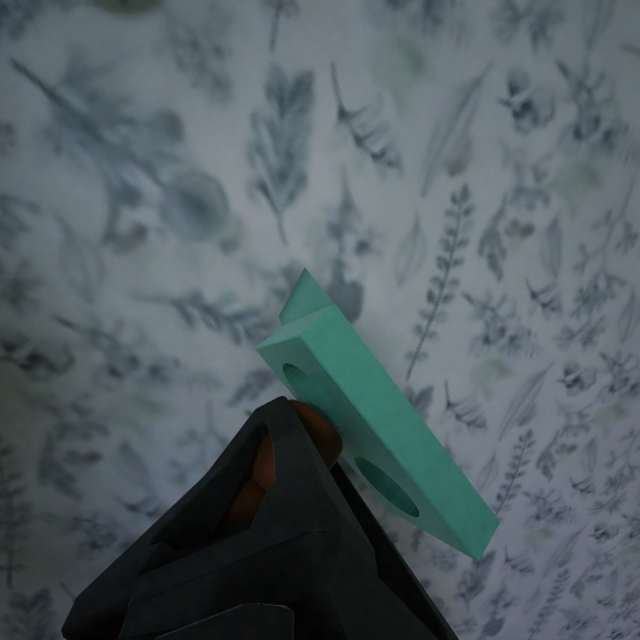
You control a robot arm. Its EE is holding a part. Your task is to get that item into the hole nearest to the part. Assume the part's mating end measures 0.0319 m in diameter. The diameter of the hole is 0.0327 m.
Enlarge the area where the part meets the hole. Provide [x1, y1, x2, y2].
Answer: [150, 290, 420, 560]
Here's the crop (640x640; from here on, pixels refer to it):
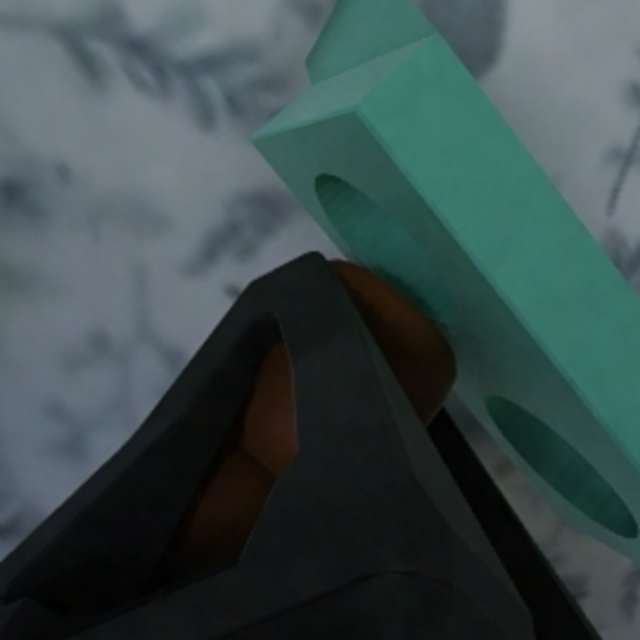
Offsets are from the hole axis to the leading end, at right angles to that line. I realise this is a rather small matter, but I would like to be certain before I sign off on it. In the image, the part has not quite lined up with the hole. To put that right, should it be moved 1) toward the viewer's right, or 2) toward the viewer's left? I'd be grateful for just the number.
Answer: 2
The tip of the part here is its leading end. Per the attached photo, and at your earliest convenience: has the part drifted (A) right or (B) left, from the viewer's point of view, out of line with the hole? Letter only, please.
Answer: A
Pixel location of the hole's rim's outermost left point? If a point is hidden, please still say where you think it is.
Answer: (314, 179)
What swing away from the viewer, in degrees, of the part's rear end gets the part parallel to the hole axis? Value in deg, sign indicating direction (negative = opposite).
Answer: 3
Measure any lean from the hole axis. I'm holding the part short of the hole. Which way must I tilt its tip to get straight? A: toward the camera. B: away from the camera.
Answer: A
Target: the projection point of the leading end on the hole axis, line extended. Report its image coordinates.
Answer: (367, 265)
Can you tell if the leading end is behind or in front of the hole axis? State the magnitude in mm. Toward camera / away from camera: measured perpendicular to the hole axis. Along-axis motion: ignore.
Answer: Behind, 12.5 mm
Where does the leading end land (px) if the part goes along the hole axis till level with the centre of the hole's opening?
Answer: (405, 299)
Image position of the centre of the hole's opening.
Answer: (383, 249)
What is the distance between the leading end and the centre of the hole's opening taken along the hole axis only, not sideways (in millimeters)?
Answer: 3.8 mm
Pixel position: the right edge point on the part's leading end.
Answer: (457, 373)
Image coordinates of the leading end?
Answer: (390, 314)
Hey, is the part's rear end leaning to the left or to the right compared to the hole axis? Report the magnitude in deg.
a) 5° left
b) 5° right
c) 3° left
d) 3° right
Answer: b
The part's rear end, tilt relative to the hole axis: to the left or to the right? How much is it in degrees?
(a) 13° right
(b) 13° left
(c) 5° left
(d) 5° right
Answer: d
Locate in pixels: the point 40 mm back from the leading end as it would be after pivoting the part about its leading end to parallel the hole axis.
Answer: (212, 502)
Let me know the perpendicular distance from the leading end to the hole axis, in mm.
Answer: 15.1 mm
